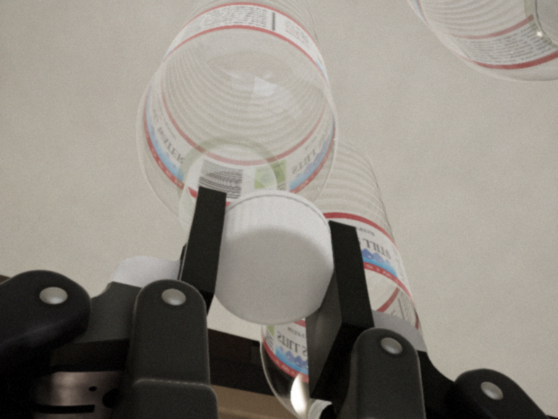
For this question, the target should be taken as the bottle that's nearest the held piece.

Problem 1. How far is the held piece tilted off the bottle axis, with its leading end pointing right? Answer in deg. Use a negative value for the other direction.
-0.1
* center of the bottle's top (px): (231,188)
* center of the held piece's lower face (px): (271,241)
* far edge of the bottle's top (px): (228,234)
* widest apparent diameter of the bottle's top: 110 px
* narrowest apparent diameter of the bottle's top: 97 px
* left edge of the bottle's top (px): (175,183)
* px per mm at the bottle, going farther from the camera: 3.3
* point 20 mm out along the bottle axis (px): (225,227)
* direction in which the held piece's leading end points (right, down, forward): [0.00, -0.51, 0.86]
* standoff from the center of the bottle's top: 23.1 mm
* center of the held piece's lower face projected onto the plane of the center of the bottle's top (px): (273,194)
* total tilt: 0.3°
